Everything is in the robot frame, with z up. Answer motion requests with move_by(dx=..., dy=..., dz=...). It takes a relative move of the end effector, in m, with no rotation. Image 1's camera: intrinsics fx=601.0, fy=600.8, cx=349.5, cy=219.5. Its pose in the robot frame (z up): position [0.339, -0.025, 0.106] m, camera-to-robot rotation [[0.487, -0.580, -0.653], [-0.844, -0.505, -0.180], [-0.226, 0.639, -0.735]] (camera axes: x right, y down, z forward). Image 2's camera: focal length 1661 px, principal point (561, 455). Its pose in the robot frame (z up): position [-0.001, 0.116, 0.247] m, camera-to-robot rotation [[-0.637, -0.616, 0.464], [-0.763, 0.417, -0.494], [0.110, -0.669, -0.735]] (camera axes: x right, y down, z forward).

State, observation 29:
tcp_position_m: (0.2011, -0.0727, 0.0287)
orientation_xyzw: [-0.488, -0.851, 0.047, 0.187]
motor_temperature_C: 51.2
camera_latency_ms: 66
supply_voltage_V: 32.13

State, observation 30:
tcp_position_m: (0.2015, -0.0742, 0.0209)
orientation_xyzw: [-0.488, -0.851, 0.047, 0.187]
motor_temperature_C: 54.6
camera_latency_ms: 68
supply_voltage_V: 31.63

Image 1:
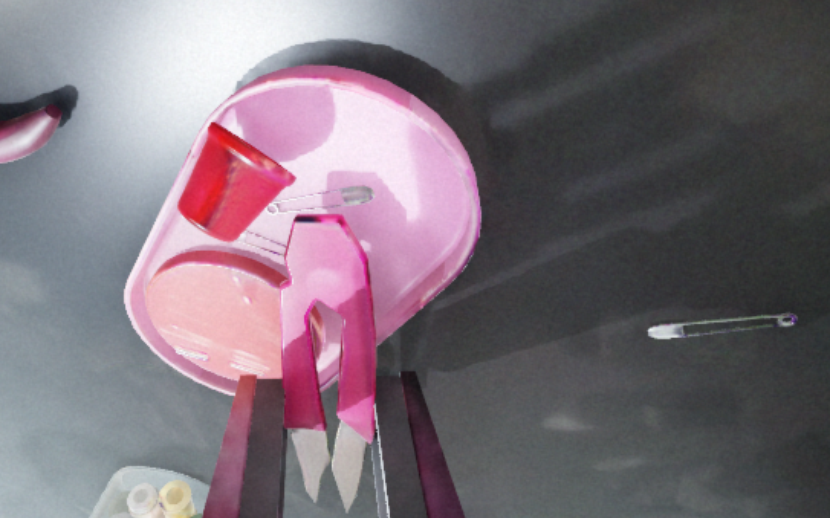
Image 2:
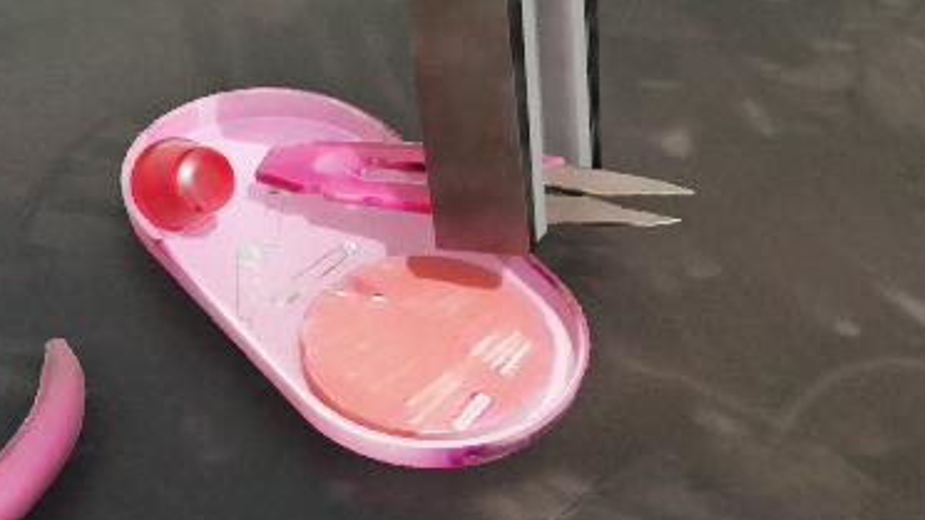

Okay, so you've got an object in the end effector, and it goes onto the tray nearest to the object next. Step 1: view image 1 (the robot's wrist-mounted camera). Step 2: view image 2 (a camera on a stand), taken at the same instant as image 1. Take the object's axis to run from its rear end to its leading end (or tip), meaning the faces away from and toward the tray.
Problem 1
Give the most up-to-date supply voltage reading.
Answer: 31.63 V
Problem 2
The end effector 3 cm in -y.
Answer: move_by(dx=0.0000, dy=-0.0300, dz=0.0000)
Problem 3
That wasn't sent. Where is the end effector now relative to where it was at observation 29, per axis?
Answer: (0.0004, -0.0015, -0.0078)
